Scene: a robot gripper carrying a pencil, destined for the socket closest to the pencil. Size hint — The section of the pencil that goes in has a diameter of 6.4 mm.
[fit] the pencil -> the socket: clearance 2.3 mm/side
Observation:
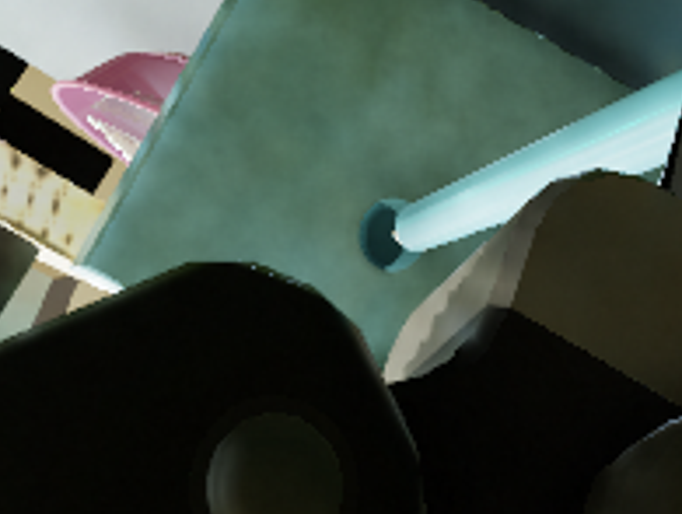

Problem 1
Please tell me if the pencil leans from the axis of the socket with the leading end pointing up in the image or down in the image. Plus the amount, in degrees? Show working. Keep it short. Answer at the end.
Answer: Leading end at (397, 235)
50 mm back along its center line: (480, 200)
If it were straight, that would be at (496, 223)
The difference has a component of 22.9 px up in the image
At about 8.16 px/mm, that's 22.9 / 8.16 = 2.8 mm
Its tail end leans asin(2.8 / 50) = 3° that way, so its leading end points down in the image
Answer: down, 3 degrees
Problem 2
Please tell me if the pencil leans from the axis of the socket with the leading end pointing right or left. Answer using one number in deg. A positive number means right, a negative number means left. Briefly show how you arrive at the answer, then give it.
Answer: Leading end at (397, 235)
50 mm back along its center line: (480, 200)
If it were straight, that would be at (496, 223)
The difference has a component of 16.5 px left
At about 7.45 px/mm, that's 16.5 / 7.45 = 2.2 mm
Its tail end leans asin(2.2 / 50) = 3° that way, so its leading end points right
Answer: 3
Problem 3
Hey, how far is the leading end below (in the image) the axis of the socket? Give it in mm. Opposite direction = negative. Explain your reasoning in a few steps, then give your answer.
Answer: Leading end at (397, 235), socket at (392, 234)
Gap along the axis ≈ 1.1 mm
Pushed straight in, it lands at (395, 235)
Its miss has a component of 1.6 px down in the image
Scale that way ≈ 6.61 px/mm
Offset = 1.6 / 6.61 = 0.2 mm
Answer: 0.2
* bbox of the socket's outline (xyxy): [358, 198, 426, 271]
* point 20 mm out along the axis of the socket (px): (427, 229)
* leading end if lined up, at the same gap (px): (394, 234)
